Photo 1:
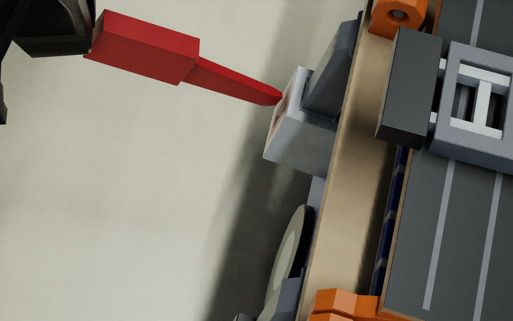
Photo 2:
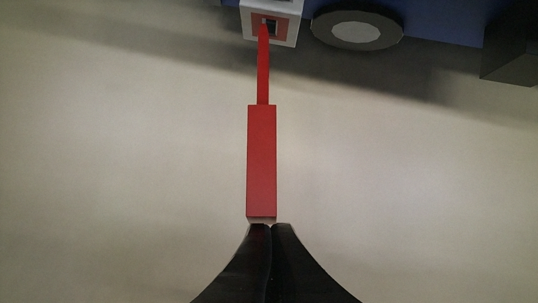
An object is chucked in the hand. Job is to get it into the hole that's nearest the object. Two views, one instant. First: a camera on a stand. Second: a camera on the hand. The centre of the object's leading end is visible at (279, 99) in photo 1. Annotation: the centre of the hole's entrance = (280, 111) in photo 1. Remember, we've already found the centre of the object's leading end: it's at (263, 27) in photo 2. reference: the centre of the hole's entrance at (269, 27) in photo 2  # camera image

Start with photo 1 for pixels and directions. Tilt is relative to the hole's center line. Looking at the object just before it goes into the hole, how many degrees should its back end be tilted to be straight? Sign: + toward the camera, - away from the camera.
-15°
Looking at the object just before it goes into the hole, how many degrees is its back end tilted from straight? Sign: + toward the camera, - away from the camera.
+15°
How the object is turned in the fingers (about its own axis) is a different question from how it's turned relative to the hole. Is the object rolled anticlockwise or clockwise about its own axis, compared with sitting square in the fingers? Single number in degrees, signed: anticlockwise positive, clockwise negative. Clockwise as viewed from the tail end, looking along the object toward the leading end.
1
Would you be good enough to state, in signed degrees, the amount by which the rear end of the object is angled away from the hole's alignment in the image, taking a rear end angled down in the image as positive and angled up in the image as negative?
+2°
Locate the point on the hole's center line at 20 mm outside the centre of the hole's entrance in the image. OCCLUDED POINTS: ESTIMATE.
(226, 93)
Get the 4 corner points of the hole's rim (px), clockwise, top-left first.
(287, 95), (284, 107), (274, 126), (277, 115)
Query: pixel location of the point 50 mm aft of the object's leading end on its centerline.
(148, 59)
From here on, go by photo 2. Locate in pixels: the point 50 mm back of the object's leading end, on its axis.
(262, 156)
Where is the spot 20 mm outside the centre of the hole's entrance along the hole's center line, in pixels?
(260, 77)
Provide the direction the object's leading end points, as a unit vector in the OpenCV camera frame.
[0.00, -0.96, 0.30]
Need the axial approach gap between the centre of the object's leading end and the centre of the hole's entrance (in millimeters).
2.0 mm
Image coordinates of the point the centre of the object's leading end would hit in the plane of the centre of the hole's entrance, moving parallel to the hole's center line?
(264, 22)
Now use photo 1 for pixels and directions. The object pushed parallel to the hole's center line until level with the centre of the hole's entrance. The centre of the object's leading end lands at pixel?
(284, 101)
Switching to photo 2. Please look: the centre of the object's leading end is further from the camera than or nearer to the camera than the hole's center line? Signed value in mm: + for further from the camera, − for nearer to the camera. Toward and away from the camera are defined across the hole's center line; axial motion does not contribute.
-3.6
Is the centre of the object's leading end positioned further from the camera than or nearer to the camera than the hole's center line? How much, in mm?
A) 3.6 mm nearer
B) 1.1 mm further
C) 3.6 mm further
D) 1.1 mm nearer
A
